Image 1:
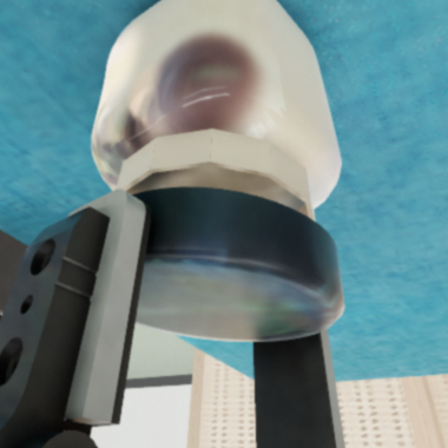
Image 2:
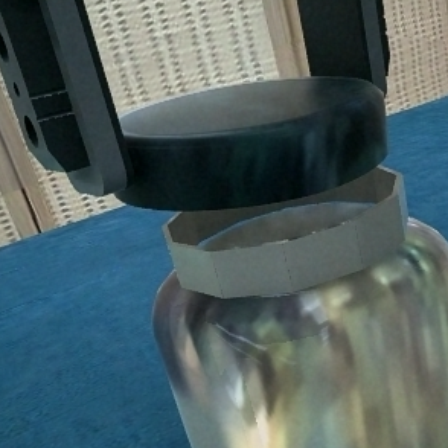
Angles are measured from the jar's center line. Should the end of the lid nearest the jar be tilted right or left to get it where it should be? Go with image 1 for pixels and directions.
left
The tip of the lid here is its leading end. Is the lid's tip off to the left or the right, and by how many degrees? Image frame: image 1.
The right, 3°
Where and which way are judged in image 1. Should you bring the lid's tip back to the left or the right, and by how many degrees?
The left, 3°
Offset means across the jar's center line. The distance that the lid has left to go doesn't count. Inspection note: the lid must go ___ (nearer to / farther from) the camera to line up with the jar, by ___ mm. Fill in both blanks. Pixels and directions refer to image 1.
Farther from, 5.2 mm
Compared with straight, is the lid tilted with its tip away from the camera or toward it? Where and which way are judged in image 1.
It's tilted with its tip toward the camera.
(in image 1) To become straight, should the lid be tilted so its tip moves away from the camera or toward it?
It should be tilted so its tip moves away from the camera.
